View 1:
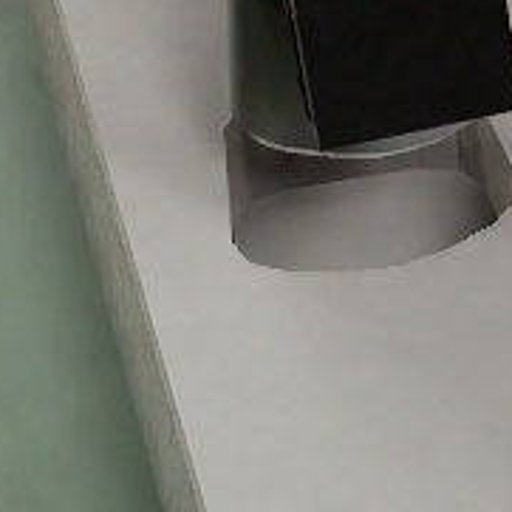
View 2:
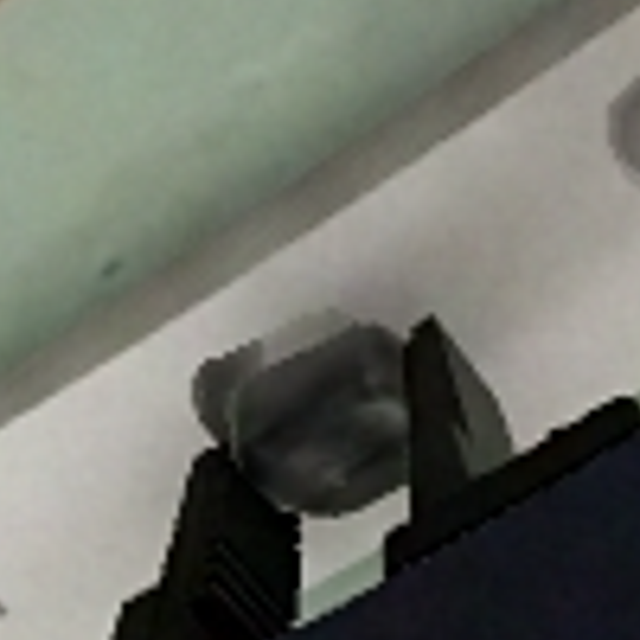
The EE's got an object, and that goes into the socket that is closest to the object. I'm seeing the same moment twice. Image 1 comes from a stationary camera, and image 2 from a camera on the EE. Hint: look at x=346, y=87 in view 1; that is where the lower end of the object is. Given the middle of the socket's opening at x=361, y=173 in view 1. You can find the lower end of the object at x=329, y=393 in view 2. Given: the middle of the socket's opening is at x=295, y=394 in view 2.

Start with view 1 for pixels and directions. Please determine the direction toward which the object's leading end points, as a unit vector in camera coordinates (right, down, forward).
[-0.02, 0.92, 0.40]
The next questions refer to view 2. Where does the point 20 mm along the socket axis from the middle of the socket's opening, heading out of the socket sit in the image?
x=294, y=474
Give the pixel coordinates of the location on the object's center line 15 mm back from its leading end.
x=342, y=463
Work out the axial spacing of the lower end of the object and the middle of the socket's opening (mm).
4.6 mm
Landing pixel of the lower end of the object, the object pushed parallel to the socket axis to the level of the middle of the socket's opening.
x=329, y=376
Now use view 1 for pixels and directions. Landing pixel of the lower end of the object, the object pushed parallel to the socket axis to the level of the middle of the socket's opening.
x=351, y=137
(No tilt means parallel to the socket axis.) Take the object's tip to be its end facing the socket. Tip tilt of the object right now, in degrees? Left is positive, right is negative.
+8°
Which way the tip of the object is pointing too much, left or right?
It points too much to the left.
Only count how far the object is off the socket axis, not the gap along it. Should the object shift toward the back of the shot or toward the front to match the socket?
Toward the front
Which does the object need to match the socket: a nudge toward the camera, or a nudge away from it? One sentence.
It needs a nudge toward the camera.
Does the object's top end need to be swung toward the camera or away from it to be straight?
The top end needs to be swung toward the camera.
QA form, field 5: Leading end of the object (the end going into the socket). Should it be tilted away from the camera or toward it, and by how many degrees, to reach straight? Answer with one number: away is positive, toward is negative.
2°
